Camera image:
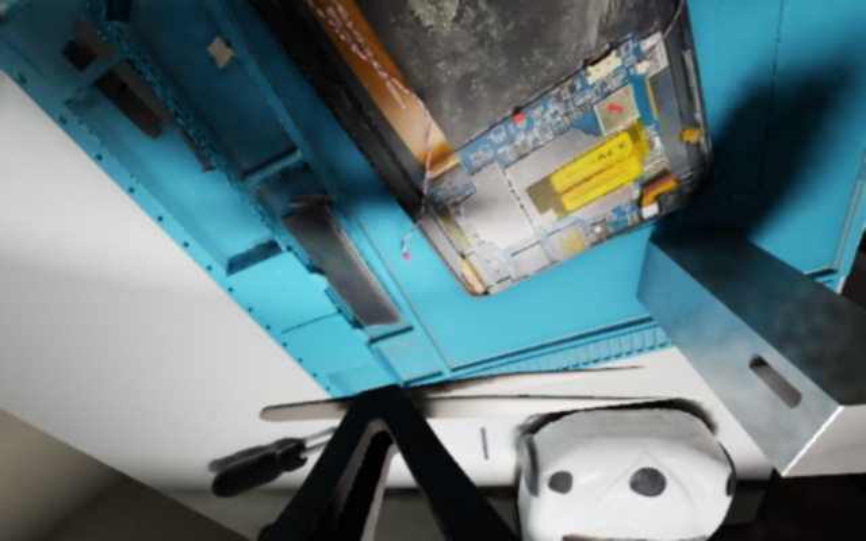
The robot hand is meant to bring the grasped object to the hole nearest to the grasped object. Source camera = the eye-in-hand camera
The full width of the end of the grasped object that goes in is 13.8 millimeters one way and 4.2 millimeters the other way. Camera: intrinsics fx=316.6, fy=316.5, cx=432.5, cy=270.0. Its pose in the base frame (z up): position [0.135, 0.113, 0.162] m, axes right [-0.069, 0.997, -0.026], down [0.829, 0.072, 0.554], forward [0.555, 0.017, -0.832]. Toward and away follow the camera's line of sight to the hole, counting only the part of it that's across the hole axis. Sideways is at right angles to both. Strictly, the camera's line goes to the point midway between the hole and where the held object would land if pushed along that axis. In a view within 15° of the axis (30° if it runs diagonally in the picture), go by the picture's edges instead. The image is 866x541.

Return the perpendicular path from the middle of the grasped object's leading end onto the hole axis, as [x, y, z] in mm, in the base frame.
[1.1, 0.3, 2.1]
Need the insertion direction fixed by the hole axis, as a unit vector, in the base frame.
[-0.25, 0.97, 0.00]
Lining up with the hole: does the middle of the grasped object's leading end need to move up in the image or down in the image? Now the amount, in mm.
2 mm down
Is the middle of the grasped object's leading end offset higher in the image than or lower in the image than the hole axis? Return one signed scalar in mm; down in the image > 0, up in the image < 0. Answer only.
-2
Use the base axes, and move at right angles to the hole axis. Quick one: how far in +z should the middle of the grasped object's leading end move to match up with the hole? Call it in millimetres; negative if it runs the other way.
2
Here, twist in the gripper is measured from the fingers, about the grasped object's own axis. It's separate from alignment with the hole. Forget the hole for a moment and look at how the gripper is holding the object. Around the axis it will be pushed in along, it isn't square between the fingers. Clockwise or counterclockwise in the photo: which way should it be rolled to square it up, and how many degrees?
clockwise, 6 degrees
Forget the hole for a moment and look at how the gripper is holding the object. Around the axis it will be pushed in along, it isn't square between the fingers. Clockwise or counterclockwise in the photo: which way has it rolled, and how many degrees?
counterclockwise, 6 degrees
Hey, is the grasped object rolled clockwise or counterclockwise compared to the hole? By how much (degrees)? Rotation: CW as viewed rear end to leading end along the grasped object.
9 degrees counterclockwise
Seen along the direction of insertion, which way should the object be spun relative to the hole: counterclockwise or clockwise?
It should be spun clockwise.
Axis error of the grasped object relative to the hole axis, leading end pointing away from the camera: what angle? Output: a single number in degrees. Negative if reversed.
2
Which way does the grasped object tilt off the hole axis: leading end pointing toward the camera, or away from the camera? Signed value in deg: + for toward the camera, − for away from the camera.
-2
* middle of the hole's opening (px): [773, 379]
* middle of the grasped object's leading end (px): [659, 381]
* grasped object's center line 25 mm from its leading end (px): [578, 388]
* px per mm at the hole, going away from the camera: 2.7
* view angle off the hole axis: 54 degrees
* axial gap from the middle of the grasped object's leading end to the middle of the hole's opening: 31 mm
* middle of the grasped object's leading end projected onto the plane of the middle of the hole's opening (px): [768, 371]
